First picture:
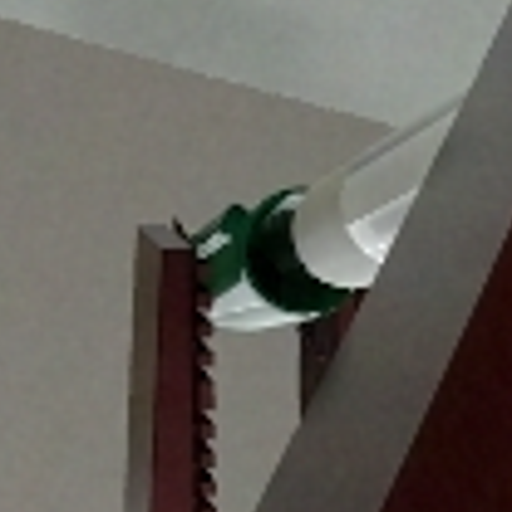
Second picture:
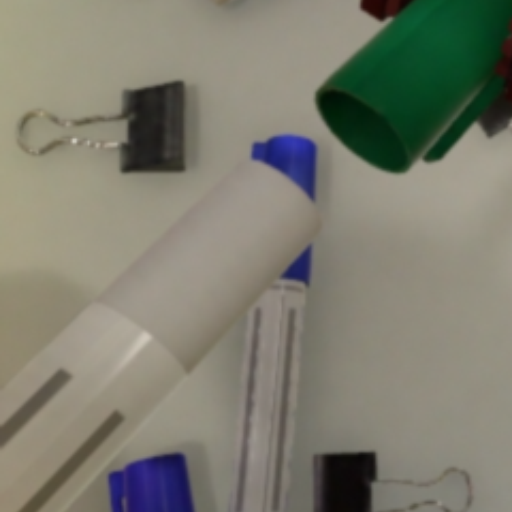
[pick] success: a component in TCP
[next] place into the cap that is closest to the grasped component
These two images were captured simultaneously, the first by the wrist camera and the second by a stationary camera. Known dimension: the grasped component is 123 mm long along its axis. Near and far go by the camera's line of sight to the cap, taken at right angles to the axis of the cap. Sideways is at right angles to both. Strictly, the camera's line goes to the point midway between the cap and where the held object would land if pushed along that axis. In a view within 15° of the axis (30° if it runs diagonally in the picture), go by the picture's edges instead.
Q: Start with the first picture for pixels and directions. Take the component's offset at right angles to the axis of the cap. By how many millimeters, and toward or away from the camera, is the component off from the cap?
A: 2.0 mm away from the camera.

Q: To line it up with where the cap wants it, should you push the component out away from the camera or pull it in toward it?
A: Pull in

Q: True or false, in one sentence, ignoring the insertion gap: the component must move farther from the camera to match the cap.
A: False, it must not move farther from the camera.
